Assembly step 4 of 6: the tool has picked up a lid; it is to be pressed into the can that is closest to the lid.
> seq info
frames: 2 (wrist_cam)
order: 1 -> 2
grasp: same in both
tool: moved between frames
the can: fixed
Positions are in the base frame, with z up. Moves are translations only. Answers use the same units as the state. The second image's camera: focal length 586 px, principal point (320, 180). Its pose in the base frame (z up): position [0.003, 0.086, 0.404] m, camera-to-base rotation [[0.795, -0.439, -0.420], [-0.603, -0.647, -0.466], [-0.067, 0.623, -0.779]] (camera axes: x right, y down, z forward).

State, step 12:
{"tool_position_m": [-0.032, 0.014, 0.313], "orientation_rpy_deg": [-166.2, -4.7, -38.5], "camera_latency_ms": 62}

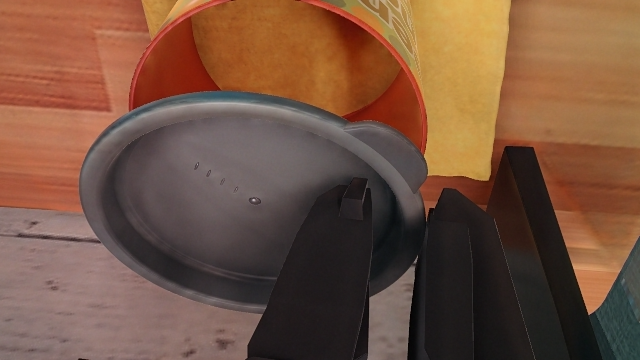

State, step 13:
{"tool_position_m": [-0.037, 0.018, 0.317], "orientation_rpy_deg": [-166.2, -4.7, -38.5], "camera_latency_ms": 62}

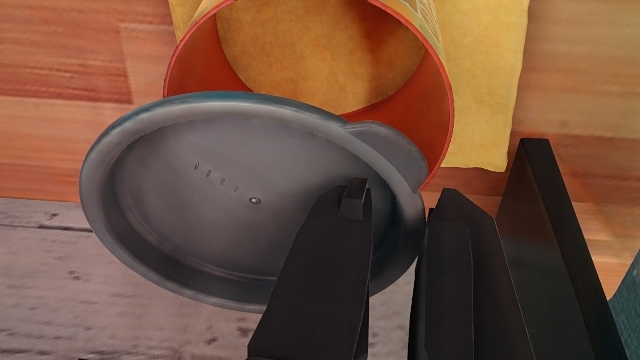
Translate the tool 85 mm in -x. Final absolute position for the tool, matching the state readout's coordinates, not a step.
[-0.122, 0.018, 0.317]
